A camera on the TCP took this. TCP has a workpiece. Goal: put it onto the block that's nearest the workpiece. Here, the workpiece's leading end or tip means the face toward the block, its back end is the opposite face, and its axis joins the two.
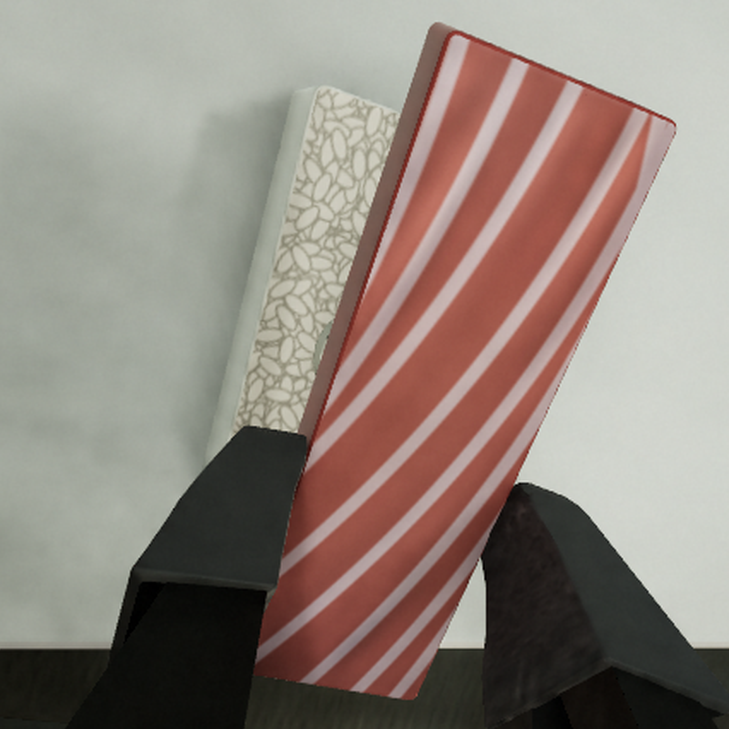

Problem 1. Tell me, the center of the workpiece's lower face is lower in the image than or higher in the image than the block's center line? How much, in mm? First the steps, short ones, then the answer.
Leading end at [415, 394], block at [365, 360]
Gap along the axis ≈ 34.6 mm
Pushed straight on, it lands at [354, 337]
Its miss has a component of 23.0 px toward the top of the picture
Scale that way ≈ 6.49 px/mm
Offset = 23.0 / 6.49 = 3.5 mm
So: higher, 3.5 mm

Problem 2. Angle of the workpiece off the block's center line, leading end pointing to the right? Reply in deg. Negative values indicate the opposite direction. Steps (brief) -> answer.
Leading end at [415, 394]
10 mm back along its center line: [431, 431]
If it were straight, that would be at [440, 417]
The difference has a component of 8.5 px to the left
At about 8.76 px/mm, that's 8.5 / 8.76 = 1.0 mm
Its back end leans asin(1.0 / 10) = 6° that way, so its leading end points to the right
So: +6

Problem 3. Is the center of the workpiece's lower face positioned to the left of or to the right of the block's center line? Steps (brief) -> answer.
Leading end at [415, 394], block at [365, 360]
Gap along the axis ≈ 34.6 mm
Pushed straight on, it lands at [354, 337]
Its miss has a component of 11.3 px to the left
Scale that way ≈ 6.4 px/mm
Offset = 11.3 / 6.4 = 1.8 mm
So: left

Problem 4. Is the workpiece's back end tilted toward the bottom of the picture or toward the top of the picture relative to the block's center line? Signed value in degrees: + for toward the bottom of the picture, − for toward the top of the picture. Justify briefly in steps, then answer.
Leading end at [415, 394]
10 mm back along its center line: [431, 431]
If it were straight, that would be at [440, 417]
The difference has a component of 14.6 px toward the bottom of the picture
At about 8.76 px/mm, that's 14.6 / 8.76 = 1.7 mm
Its back end leans asin(1.7 / 10) = 10° that way, so its leading end points toward the top of the picture
So: +10

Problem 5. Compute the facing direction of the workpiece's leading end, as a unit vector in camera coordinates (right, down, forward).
[-0.13, -0.51, 0.85]

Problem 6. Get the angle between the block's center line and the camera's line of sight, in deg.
18°

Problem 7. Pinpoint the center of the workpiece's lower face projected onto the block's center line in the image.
[429, 422]
